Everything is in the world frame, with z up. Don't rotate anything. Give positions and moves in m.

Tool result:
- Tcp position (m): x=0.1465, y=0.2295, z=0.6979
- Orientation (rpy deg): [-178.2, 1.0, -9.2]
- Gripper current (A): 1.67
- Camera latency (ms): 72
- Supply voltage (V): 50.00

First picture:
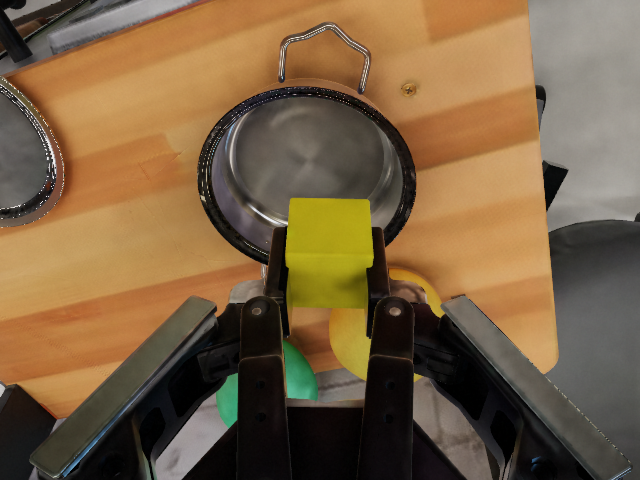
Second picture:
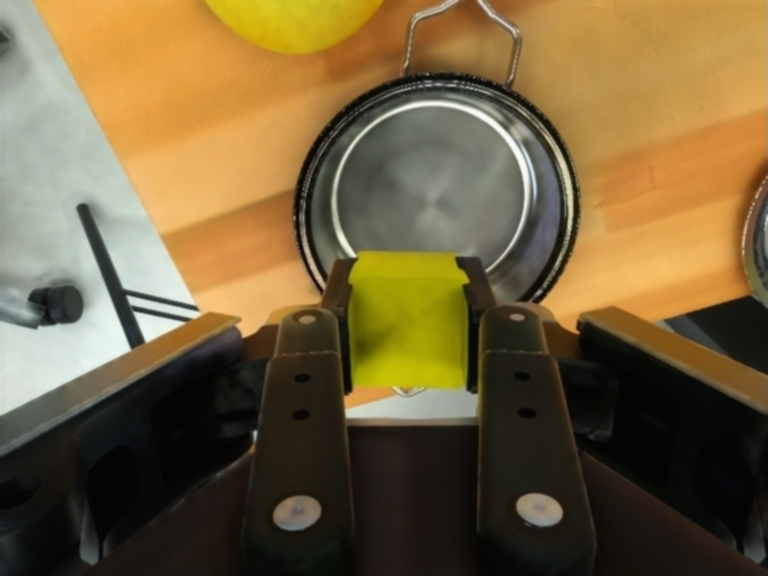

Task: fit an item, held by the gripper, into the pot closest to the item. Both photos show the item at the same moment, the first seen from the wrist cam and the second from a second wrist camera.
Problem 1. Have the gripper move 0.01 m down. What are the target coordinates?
x=0.1465, y=0.2295, z=0.6879
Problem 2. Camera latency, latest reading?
72 ms
